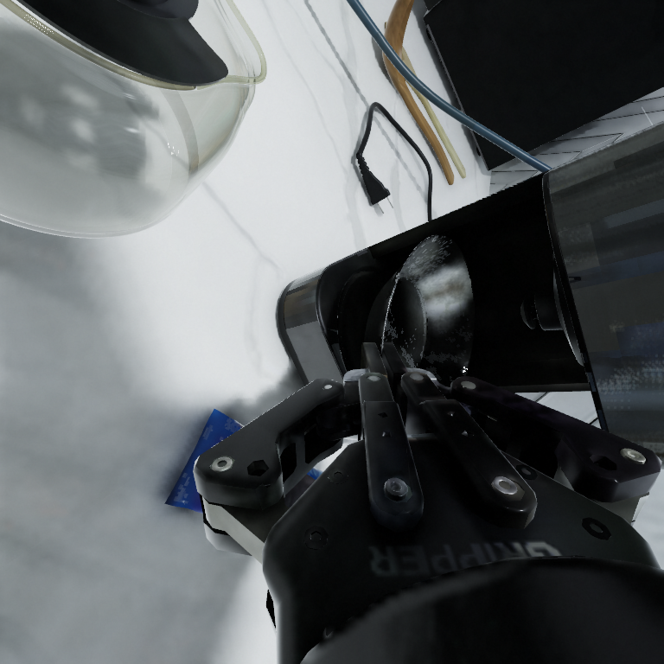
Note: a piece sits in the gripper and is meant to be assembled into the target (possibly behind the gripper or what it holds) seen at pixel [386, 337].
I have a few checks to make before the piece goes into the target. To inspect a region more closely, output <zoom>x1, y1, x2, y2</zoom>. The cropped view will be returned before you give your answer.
<zoom>210, 200, 530, 520</zoom>
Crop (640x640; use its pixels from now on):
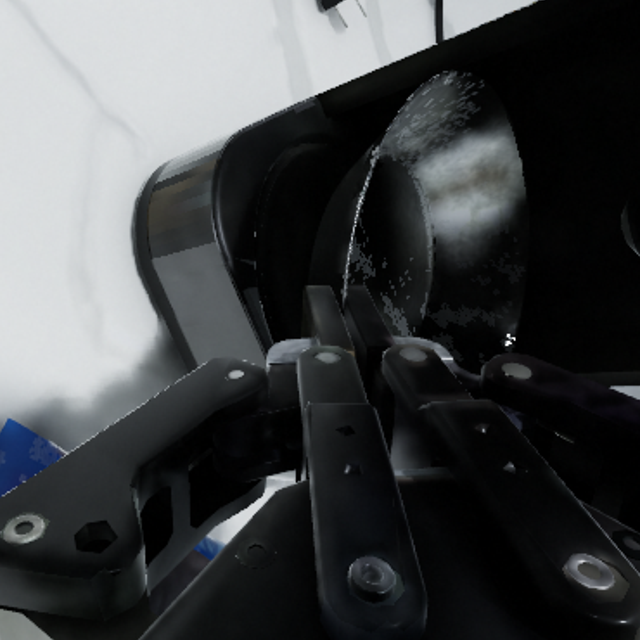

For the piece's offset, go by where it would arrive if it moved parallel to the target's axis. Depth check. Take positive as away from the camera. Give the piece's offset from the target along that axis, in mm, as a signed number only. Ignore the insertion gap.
-20.3

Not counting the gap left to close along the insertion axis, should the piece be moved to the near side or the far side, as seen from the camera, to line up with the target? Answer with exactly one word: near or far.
far

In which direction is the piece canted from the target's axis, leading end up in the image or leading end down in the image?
up

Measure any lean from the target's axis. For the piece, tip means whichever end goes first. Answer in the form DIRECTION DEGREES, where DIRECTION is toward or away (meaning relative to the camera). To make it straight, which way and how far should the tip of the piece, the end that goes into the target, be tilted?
toward 2

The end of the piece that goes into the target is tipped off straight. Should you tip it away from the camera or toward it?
toward

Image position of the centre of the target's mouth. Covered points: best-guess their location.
(352, 275)

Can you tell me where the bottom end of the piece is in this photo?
(378, 276)

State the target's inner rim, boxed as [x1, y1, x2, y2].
[256, 134, 423, 424]

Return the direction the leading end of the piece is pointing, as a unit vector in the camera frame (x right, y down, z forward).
[-0.73, -0.10, 0.68]

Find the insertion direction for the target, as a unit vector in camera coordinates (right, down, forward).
[-0.72, 0.17, 0.67]

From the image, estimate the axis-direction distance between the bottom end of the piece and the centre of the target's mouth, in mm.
23.4 mm

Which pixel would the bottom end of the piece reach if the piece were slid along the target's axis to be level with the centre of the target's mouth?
(324, 285)
